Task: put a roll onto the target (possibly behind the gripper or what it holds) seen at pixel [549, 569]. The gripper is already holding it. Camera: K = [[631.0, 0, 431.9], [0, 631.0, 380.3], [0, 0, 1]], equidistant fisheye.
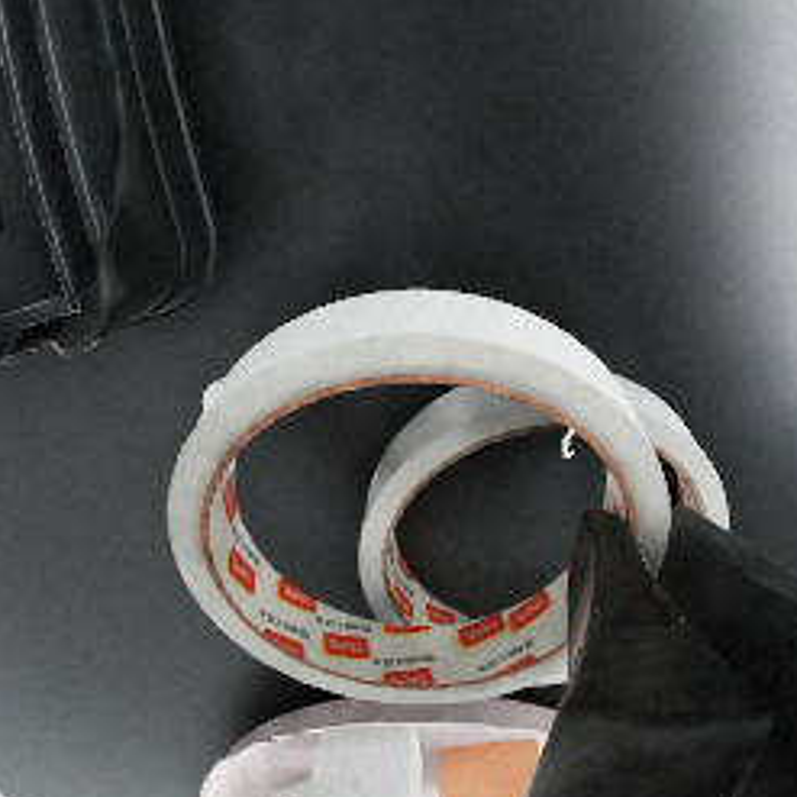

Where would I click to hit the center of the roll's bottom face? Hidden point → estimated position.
(419, 506)

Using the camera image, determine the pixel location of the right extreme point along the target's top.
(728, 542)

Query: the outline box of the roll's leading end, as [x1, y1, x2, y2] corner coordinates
[197, 290, 643, 644]

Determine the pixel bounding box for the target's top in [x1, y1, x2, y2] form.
[357, 399, 725, 687]

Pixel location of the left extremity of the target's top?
(360, 587)

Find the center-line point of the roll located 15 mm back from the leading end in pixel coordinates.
(418, 558)

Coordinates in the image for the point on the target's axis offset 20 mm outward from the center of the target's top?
(561, 630)

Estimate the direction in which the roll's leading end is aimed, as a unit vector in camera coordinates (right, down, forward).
[-0.01, -0.47, 0.88]

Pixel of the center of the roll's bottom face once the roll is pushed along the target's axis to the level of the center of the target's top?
(420, 481)

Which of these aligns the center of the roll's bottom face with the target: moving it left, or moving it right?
Right

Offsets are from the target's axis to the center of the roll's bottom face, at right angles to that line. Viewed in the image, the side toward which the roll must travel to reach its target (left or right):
Right

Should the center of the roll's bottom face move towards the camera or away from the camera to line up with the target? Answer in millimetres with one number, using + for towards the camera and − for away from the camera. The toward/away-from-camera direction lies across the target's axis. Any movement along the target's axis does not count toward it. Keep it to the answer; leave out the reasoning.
-29.3

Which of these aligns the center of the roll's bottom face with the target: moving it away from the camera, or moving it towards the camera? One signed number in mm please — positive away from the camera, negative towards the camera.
29.3

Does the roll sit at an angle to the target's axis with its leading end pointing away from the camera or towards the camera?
Towards

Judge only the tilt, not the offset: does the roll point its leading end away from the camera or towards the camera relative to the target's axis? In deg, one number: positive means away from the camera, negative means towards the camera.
-4
